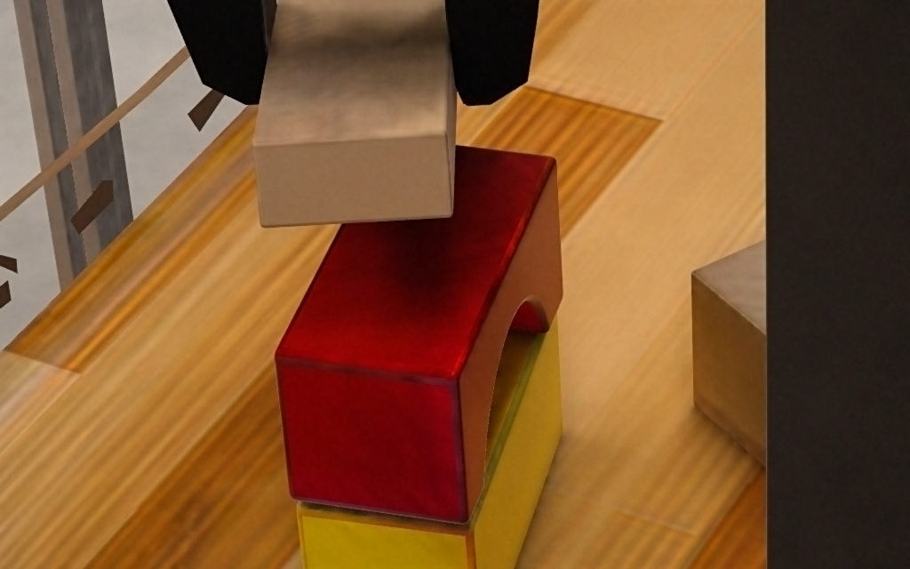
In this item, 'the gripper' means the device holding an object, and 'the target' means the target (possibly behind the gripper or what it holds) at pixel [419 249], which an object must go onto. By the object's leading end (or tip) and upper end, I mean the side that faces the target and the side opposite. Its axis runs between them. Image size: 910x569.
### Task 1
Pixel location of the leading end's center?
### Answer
(367, 112)
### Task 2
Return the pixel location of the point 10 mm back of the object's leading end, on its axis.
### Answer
(362, 55)
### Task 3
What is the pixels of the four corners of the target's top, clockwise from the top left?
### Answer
(385, 132), (559, 152), (457, 379), (269, 353)
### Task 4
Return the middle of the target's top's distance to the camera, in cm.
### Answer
52.5 cm
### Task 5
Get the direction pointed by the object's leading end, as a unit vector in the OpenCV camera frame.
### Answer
[0.07, 0.91, 0.42]
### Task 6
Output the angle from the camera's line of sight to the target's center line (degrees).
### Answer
54
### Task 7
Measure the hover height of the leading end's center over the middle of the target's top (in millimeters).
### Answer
11.7
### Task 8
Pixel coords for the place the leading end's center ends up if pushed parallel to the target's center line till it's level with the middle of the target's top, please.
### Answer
(373, 171)
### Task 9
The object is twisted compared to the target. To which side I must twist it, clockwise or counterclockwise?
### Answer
Clockwise
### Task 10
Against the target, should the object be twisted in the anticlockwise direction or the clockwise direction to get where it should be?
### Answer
clockwise
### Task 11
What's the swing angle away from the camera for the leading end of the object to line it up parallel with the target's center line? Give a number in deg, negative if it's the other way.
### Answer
12
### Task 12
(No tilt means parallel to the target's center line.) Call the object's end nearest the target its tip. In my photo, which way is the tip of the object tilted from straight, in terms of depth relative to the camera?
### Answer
Toward the camera
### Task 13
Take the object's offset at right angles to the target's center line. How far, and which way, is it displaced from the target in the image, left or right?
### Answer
6.4 mm left
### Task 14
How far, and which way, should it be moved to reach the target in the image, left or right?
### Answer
6.4 mm right
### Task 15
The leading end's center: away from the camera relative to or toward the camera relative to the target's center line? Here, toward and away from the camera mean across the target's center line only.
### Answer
away
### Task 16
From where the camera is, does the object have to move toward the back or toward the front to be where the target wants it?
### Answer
front
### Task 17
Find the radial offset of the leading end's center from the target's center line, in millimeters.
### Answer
23.4
